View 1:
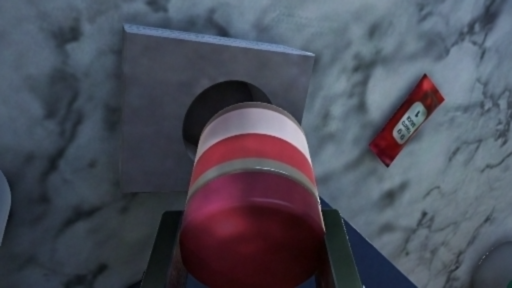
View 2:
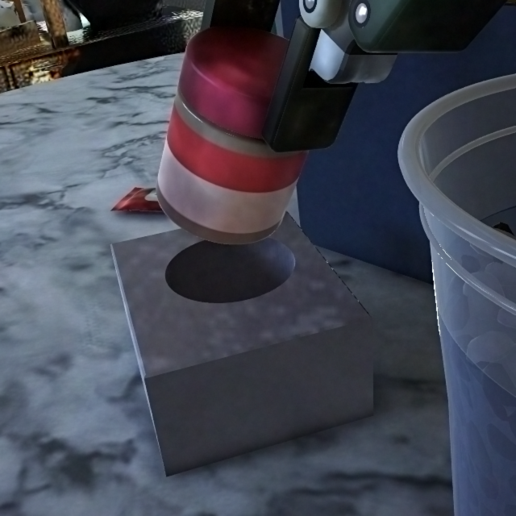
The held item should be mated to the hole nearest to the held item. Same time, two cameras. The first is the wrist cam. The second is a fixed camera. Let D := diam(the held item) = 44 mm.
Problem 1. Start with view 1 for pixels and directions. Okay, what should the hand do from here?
Swing the held item's tail end 19 deg right and 13 deg up in the image, pivoting on its leading end. Move the held item 2.2 mm left. Then slide it straight in.
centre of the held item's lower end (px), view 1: (252, 146)
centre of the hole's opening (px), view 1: (231, 129)
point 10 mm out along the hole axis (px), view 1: (237, 136)
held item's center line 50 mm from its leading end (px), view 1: (252, 244)
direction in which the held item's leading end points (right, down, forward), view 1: [-0.01, -0.58, 0.82]
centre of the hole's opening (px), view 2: (230, 266)
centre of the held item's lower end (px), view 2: (219, 204)
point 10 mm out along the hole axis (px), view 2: (226, 241)
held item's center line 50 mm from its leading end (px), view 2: (257, 72)
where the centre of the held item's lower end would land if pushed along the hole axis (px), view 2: (227, 263)
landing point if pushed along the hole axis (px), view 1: (235, 128)
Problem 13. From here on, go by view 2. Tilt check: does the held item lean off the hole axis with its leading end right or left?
left
